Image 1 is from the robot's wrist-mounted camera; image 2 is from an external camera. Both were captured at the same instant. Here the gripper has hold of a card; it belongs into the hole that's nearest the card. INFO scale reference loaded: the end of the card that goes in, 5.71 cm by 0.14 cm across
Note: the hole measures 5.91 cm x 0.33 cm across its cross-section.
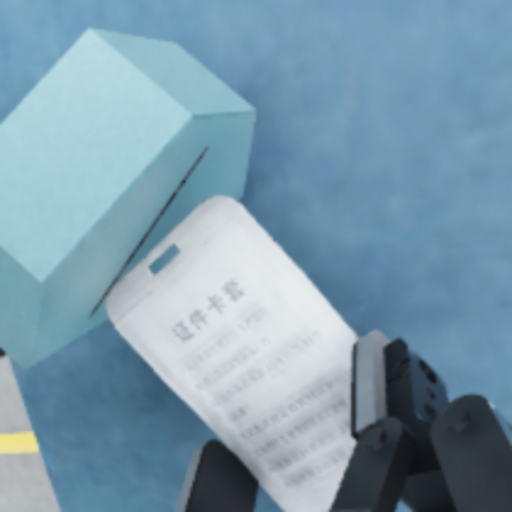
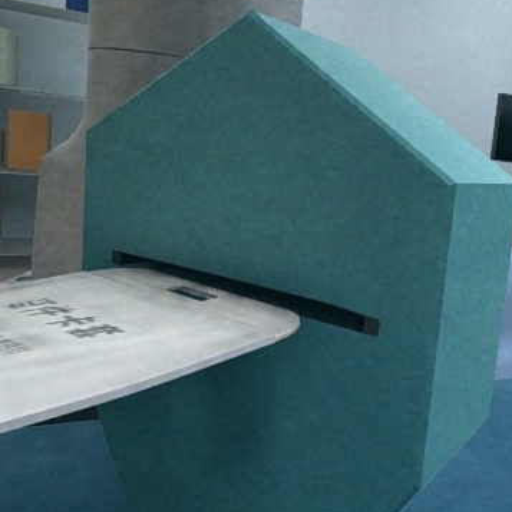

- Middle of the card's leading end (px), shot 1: (153, 248)
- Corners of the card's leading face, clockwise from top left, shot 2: (142, 266), (304, 312), (304, 318), (142, 271)
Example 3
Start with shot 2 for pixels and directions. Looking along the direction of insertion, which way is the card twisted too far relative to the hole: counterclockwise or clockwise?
counterclockwise
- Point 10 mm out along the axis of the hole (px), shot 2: (182, 296)
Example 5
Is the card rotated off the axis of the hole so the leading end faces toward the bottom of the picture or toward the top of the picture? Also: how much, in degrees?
1° up
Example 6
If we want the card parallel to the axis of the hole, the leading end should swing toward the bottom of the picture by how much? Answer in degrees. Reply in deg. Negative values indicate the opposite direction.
1
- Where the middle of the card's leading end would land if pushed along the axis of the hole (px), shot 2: (229, 285)
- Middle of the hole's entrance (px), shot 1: (143, 240)
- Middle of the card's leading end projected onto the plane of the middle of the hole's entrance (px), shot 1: (143, 239)
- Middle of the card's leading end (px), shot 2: (212, 289)
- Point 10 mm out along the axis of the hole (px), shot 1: (169, 263)
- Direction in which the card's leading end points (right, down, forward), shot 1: [-0.67, -0.74, -0.06]
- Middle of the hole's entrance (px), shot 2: (229, 286)
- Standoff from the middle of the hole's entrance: 4 mm
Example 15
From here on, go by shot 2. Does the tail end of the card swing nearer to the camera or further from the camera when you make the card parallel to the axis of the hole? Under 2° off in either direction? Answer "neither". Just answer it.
Nearer
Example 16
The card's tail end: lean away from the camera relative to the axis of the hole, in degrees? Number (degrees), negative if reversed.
11
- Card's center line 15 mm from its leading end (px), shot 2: (123, 310)
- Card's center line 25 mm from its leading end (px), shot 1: (212, 314)
